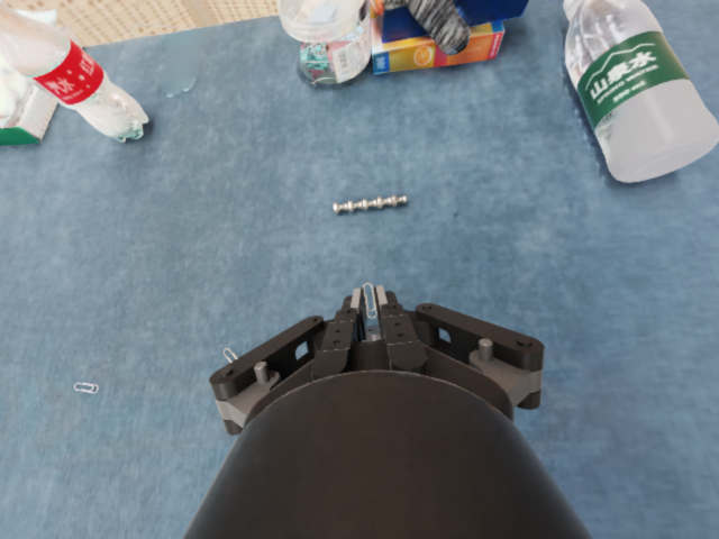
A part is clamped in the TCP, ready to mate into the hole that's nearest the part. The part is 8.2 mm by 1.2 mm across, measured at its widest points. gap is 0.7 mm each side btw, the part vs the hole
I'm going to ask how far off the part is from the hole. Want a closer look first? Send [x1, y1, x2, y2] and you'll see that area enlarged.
[310, 240, 430, 360]
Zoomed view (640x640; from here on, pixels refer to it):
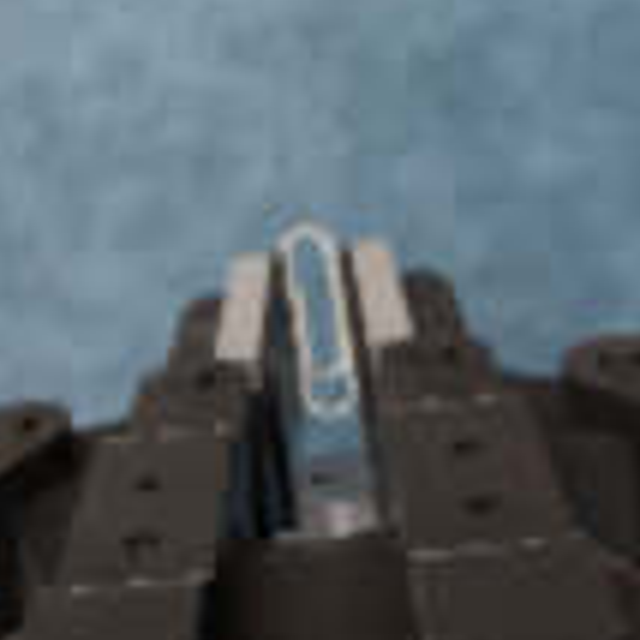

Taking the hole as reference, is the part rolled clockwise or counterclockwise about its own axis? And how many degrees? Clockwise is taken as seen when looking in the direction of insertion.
Unclear from this view: somewhere between 29.0 deg clockwise and 19.0 deg counterclockwise. I'd look again from closer, or from another side.

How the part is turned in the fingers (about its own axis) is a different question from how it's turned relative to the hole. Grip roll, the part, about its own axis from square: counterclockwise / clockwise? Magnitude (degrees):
Can't tell exactly from this view: probably between 7.0 deg clockwise and 42.0 deg counterclockwise. I'd look again from closer, or from another side.

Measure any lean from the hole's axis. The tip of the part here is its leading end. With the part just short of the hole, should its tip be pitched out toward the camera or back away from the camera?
Out toward the camera

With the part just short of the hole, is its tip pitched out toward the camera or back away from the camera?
Back away from the camera

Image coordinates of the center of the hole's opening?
[343, 475]

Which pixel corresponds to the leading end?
[333, 415]

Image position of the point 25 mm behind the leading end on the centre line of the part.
[311, 251]

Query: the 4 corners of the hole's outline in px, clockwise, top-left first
[309, 477], [376, 467], [377, 474], [309, 484]

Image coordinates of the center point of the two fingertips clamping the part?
[320, 335]

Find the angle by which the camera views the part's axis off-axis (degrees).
62.3 deg

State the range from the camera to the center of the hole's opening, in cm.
19.5 cm

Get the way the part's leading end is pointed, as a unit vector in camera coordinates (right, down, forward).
[0.13, 0.95, 0.28]

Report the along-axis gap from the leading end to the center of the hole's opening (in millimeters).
8.1 mm

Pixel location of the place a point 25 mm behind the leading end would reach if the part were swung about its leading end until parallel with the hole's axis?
[303, 245]

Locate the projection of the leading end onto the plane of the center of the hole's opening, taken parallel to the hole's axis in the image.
[342, 469]

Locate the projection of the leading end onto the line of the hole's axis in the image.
[333, 421]
